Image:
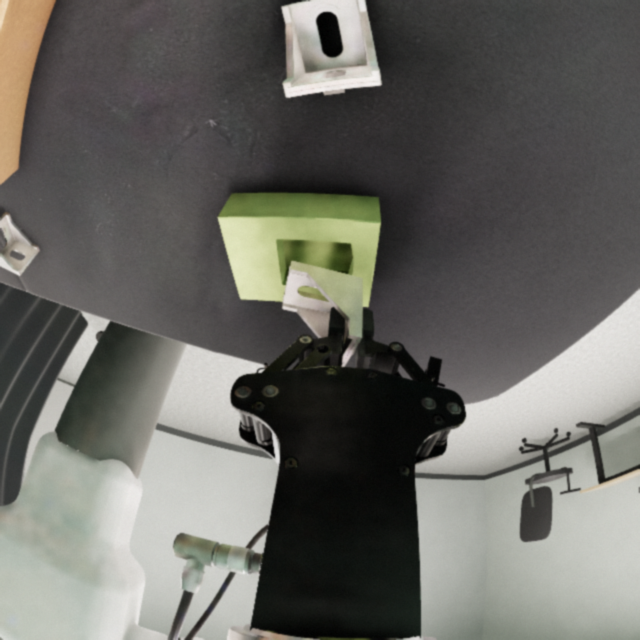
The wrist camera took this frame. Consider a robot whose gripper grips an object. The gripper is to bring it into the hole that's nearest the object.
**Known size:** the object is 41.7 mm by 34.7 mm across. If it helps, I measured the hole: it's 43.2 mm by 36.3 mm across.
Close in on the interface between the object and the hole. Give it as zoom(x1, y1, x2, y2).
zoom(220, 200, 390, 370)
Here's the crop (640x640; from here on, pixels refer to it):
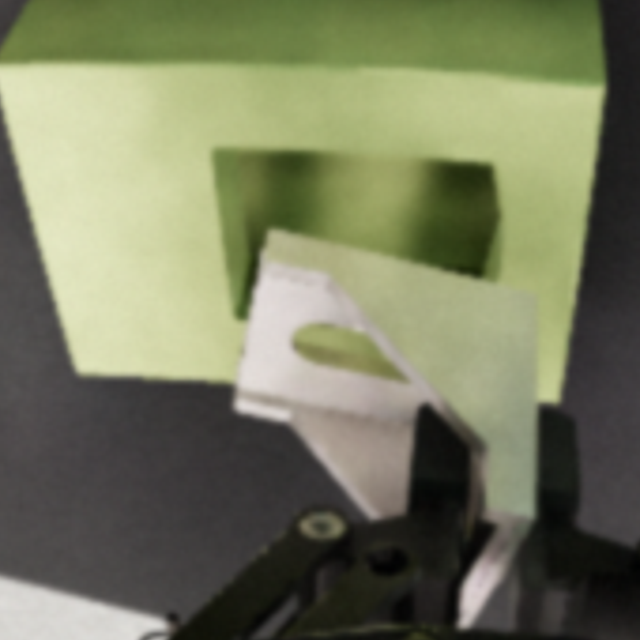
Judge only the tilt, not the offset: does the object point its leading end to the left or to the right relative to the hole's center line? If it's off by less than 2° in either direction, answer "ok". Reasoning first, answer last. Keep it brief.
Leading end at (384, 326)
30 mm back along its center line: (363, 488)
If it were straight, that would be at (364, 485)
The difference has a component of 0.2 px to the right
At about 7.36 px/mm, that's 0.2 / 7.36 = 0.0 mm
Its rear end leans asin(0.0 / 30) = 0° that way
Final answer: ok
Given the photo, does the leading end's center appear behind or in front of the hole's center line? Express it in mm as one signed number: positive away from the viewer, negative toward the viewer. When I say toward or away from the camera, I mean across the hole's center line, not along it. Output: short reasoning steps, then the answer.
Leading end at (384, 326), hole at (360, 246)
Gap along the axis ≈ 9.6 mm
Pushed straight in, it lands at (390, 282)
Its miss has a component of 32.1 px away from the viewer
Scale that way ≈ 4.67 px/mm
Offset = 32.1 / 4.67 = 6.9 mm
Final answer: +6.9
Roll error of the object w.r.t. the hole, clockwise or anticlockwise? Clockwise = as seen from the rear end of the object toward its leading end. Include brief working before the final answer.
Across its leading end, its midline runs from (268, 301) to (497, 352)
Matched to the hole, that would run from (267, 319) to (502, 334)
So it's rolled about 13° clockwise
Final answer: clockwise
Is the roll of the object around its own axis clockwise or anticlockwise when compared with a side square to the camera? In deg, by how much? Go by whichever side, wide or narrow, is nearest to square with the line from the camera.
8° clockwise
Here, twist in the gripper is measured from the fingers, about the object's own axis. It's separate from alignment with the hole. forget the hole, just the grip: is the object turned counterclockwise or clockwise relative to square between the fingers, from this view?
clockwise
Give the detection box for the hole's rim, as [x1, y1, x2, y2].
[209, 147, 509, 336]
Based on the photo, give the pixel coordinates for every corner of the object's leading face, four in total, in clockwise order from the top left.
(272, 283), (505, 336), (490, 368), (264, 318)
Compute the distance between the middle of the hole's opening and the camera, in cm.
18.5 cm
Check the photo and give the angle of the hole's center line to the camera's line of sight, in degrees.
43
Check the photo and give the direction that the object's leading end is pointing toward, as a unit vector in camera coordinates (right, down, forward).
[0.10, -0.80, 0.59]
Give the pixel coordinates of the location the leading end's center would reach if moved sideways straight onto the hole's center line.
(353, 289)
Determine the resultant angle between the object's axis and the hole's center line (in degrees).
1
